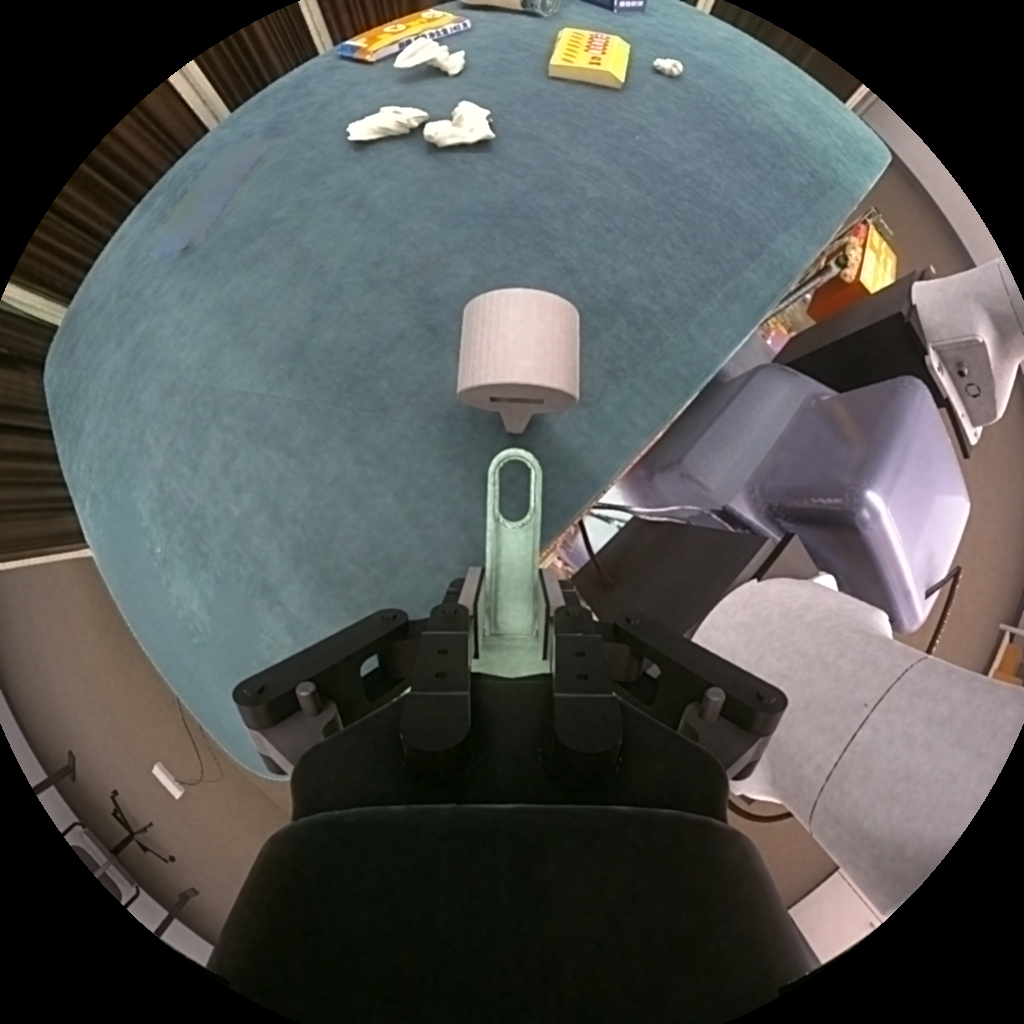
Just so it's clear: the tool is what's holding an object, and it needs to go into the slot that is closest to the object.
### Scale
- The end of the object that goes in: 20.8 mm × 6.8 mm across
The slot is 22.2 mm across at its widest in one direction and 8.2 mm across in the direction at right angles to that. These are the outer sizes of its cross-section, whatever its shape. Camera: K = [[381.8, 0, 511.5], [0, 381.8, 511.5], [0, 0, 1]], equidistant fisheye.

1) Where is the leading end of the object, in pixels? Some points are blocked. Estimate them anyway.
(515, 448)

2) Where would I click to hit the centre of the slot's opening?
(517, 400)

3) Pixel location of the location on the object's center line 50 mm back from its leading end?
(511, 572)

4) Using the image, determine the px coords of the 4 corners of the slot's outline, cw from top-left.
(489, 396), (546, 399), (544, 404), (490, 401)

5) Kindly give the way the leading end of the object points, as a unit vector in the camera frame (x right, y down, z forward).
[0.03, -0.98, -0.22]

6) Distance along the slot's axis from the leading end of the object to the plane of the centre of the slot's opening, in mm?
20.4 mm

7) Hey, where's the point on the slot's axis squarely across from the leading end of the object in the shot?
(515, 450)

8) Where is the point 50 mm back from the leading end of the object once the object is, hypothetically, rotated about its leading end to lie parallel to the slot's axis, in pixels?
(510, 579)

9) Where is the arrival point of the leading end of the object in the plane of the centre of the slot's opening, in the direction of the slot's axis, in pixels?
(518, 396)

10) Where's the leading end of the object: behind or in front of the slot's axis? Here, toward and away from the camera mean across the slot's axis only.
in front

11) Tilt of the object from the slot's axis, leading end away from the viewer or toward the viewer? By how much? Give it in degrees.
toward, 10°

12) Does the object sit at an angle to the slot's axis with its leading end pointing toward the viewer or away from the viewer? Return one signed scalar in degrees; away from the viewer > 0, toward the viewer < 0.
-10

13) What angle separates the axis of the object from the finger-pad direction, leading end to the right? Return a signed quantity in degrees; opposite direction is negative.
+1
